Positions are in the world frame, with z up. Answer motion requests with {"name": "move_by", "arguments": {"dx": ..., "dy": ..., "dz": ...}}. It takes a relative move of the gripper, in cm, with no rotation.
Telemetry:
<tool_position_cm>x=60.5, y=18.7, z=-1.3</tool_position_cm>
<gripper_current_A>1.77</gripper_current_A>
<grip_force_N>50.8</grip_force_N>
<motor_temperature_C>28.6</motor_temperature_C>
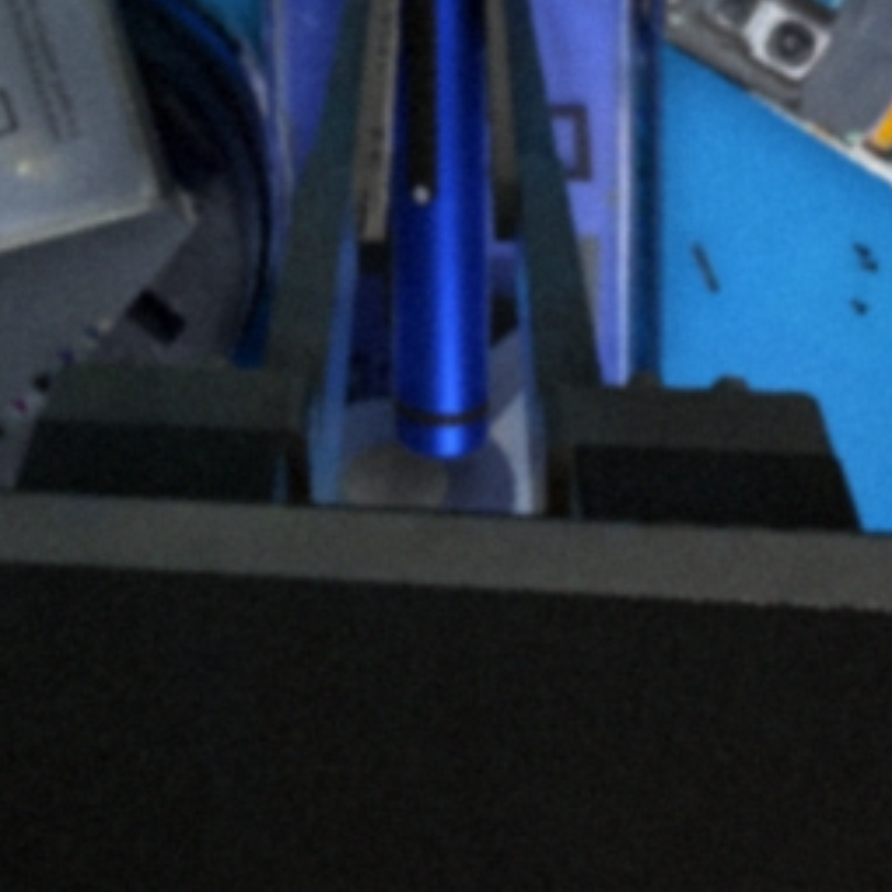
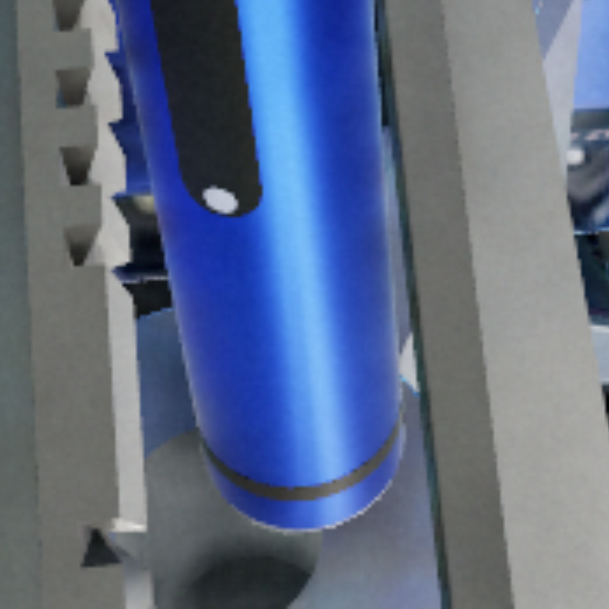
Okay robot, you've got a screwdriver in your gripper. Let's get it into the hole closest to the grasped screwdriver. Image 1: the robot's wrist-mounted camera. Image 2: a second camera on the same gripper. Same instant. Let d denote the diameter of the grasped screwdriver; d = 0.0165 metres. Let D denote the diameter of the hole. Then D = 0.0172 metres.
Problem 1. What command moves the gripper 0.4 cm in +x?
{"name": "move_by", "arguments": {"dx": 0.4, "dy": 0.0, "dz": 0.0}}
